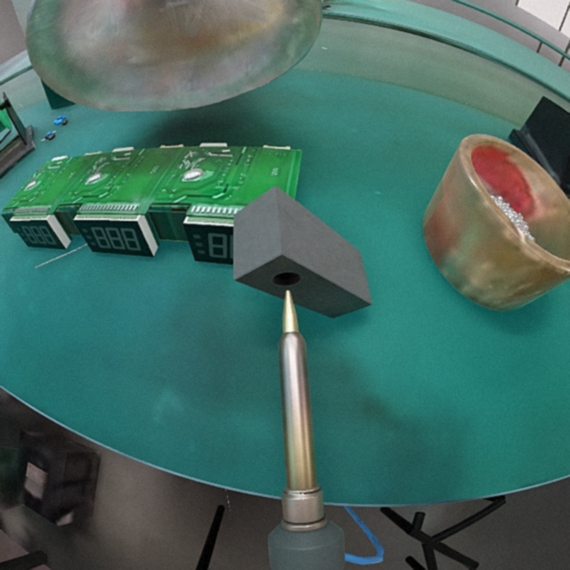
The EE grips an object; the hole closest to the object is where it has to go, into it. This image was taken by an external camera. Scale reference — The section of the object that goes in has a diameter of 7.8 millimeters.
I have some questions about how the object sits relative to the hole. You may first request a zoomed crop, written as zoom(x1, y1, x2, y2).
zoom(230, 240, 360, 370)
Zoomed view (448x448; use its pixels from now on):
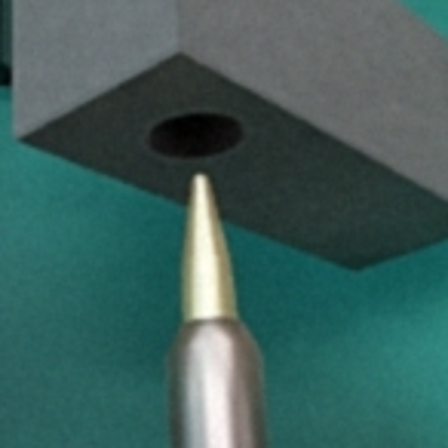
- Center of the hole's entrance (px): [195, 136]
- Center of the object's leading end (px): [199, 174]
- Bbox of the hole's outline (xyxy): [147, 113, 244, 158]
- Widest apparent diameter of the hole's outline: 98 px
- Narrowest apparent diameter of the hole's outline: 45 px
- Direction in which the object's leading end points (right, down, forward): [-0.06, -0.89, 0.45]
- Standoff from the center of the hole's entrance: 6.2 mm
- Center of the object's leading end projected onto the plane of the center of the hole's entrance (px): [193, 111]
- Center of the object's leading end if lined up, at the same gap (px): [201, 197]

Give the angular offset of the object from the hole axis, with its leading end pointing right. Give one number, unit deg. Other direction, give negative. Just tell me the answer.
1

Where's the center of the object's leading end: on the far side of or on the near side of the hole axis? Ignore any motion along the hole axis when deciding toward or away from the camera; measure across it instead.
Near side

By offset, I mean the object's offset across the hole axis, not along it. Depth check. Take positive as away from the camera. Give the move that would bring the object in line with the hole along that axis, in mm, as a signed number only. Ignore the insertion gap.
+4.9
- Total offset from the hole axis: 4.9 mm
